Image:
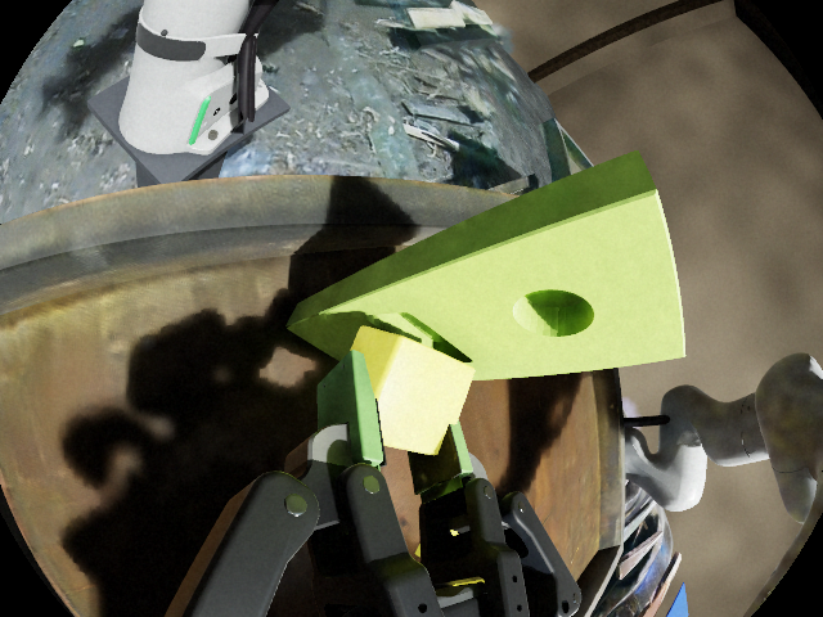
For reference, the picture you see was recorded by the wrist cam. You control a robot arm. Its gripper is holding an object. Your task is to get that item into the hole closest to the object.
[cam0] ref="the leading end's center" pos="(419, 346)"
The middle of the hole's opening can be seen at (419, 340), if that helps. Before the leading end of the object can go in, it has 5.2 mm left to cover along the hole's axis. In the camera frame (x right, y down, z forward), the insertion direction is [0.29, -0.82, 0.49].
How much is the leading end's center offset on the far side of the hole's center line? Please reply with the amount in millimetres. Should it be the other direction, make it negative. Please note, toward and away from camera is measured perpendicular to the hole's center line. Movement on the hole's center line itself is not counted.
-7

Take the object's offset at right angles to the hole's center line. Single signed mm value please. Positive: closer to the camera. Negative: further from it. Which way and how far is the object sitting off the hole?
7

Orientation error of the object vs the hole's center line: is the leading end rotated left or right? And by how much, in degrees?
right, 1.4 degrees

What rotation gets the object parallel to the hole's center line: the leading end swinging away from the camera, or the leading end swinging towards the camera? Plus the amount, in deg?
away, 17.1 degrees

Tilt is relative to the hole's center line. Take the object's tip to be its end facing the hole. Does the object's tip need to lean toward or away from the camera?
It needs to lean away from the camera.

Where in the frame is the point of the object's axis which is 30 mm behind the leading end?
(390, 429)

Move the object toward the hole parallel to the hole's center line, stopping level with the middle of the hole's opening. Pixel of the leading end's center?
(424, 333)

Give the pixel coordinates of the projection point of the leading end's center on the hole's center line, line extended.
(415, 352)

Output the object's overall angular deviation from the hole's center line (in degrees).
17.1 degrees
